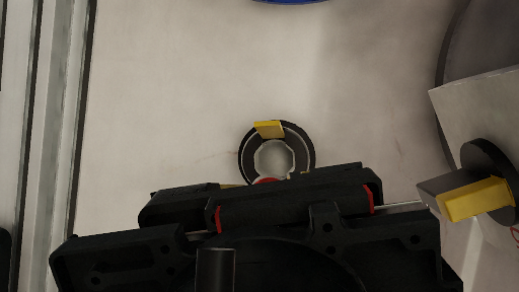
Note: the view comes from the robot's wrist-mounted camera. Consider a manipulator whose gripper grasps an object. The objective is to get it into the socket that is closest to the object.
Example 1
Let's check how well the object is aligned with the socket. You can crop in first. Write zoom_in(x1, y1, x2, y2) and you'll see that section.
zoom_in(180, 80, 360, 260)
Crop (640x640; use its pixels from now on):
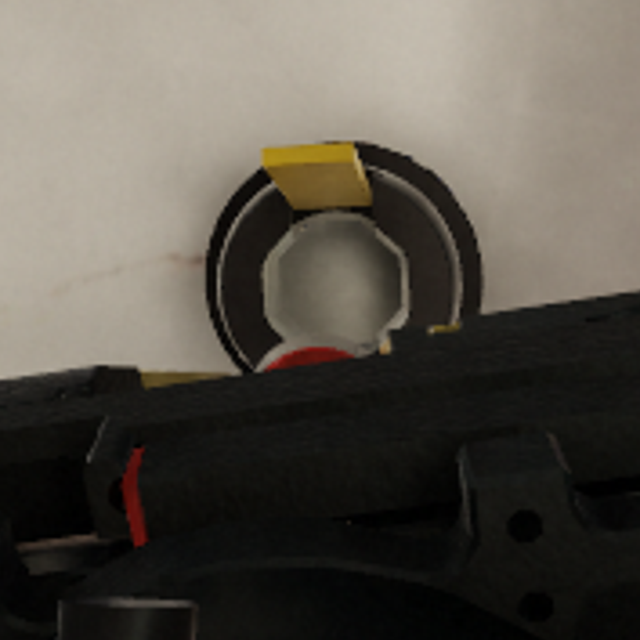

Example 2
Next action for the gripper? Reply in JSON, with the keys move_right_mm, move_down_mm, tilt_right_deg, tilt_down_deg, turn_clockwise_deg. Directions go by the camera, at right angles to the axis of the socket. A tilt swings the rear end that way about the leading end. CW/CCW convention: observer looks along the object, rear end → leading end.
{"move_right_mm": -0.2, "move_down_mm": -12.0, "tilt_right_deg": -5, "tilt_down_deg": -9, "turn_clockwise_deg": 0}

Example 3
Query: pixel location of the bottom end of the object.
(319, 400)

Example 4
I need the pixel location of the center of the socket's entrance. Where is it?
(336, 299)

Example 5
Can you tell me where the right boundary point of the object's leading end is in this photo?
(391, 400)

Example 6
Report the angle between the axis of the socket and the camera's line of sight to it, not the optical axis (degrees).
9

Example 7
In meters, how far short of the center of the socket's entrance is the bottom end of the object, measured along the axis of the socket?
Unclear when looking along the axis: roughly 0.020 to 0.042 m. A side view would settle it.

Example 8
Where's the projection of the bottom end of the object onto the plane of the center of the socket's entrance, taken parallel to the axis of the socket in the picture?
(337, 366)

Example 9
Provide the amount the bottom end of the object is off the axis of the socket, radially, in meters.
0.012
